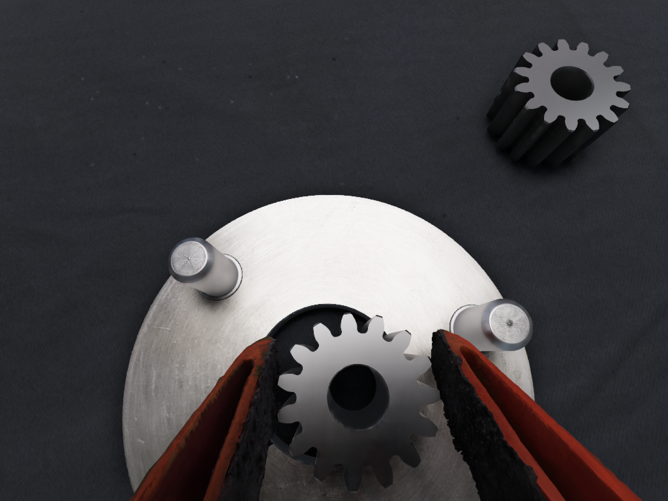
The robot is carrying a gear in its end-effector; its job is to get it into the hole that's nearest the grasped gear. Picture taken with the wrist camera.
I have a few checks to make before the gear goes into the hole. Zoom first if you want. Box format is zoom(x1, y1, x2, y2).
zoom(210, 181, 530, 501)
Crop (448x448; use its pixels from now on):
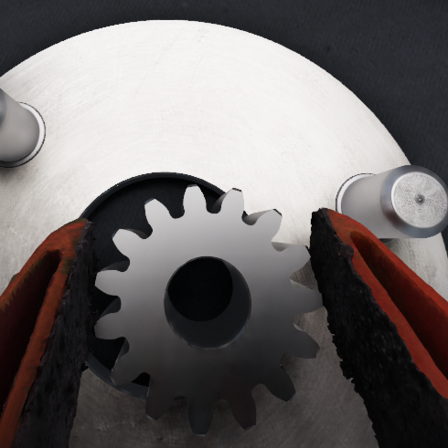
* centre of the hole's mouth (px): [163, 278]
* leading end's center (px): [200, 285]
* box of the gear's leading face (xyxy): [110, 193, 290, 387]
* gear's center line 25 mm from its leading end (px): [207, 301]
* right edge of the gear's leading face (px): [291, 285]
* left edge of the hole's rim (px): [58, 278]
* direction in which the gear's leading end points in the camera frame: [0.00, 0.27, 0.96]

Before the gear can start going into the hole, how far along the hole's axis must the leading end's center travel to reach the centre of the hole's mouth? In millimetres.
Can't tell exactly when looking along the axis: roughly 0 to 13 mm. A side view would help.
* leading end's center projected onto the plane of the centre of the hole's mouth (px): [199, 284]

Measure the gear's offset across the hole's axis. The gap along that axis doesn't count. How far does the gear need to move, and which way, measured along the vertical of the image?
1.3 mm toward the top

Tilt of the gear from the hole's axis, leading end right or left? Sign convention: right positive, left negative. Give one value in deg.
-1
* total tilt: 1°
